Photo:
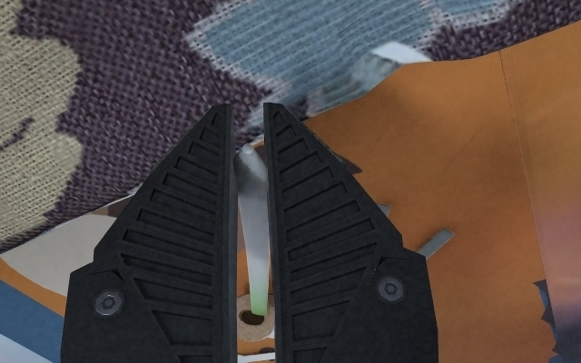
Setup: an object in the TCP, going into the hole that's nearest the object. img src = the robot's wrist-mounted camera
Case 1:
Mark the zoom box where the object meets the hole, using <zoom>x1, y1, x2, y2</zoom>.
<zoom>200, 263, 300, 363</zoom>
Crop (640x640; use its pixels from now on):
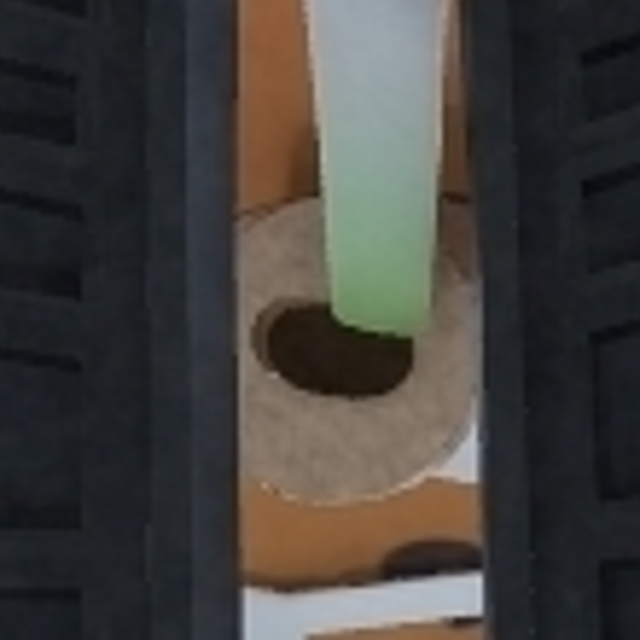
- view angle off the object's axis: 10 degrees
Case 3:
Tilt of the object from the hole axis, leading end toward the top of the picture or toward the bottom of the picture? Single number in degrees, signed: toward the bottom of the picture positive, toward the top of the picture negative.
+8
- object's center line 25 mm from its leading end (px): x=377, y=261
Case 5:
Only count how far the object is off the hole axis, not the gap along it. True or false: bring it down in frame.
True
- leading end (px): x=380, y=318
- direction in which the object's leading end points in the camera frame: [-0.04, 0.41, 0.91]
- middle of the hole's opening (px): x=332, y=348
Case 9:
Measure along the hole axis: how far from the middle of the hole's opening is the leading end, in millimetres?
Unclear when looking along the axis: about 0 to 18 mm. A look from the side would settle it.
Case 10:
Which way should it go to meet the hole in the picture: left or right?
Left
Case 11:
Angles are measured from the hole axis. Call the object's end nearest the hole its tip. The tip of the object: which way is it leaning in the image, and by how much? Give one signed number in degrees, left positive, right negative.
2°
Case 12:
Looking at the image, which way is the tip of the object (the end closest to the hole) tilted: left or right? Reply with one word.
left
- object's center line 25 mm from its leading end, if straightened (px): x=362, y=305
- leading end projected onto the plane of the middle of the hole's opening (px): x=381, y=319
